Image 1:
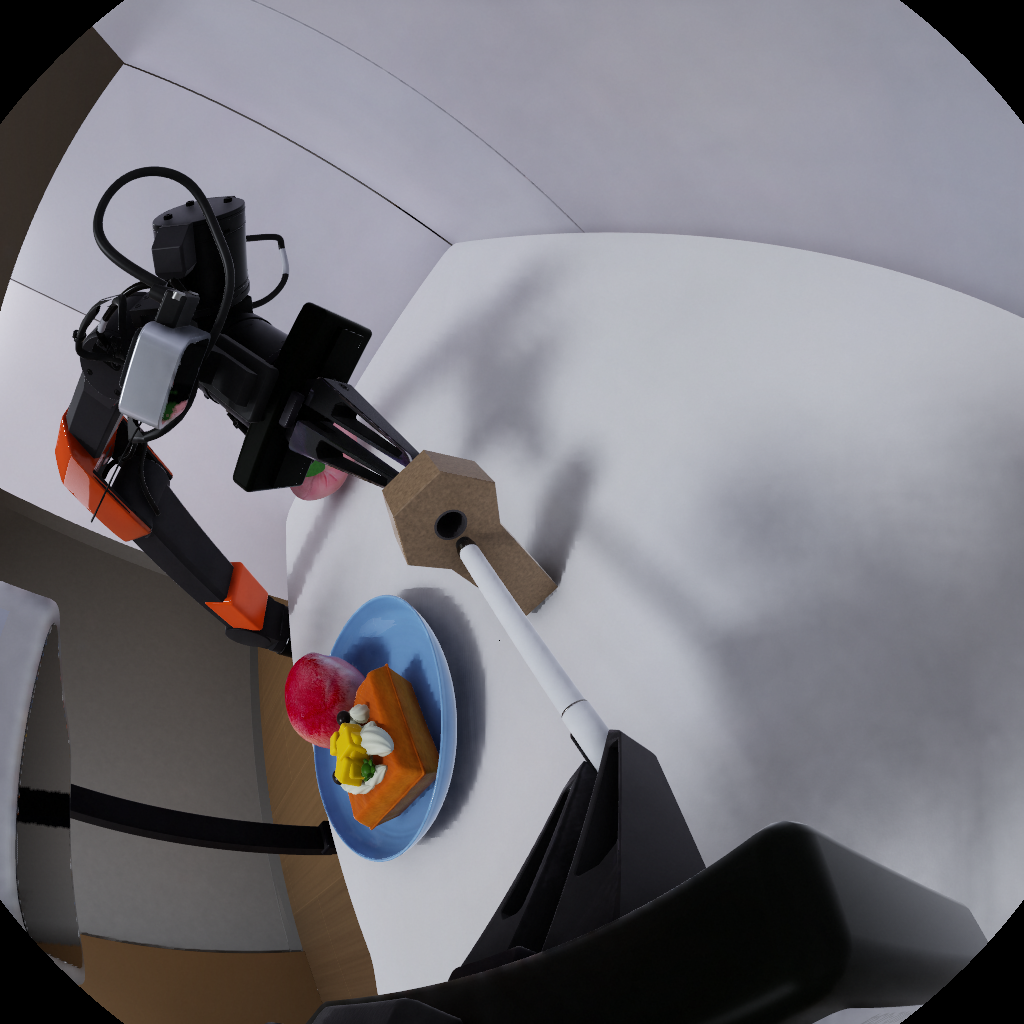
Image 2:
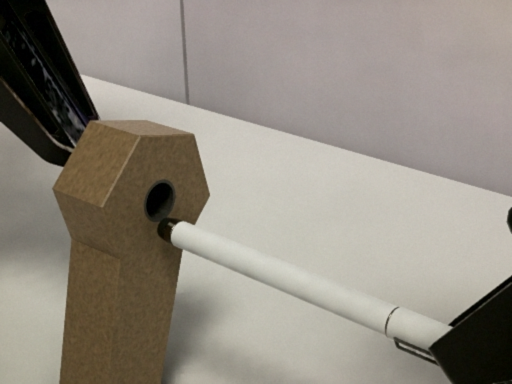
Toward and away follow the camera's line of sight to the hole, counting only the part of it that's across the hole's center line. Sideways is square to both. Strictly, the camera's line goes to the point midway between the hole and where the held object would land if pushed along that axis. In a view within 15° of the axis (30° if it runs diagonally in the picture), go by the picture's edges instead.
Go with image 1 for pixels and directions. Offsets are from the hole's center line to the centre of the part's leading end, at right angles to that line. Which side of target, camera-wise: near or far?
Far.
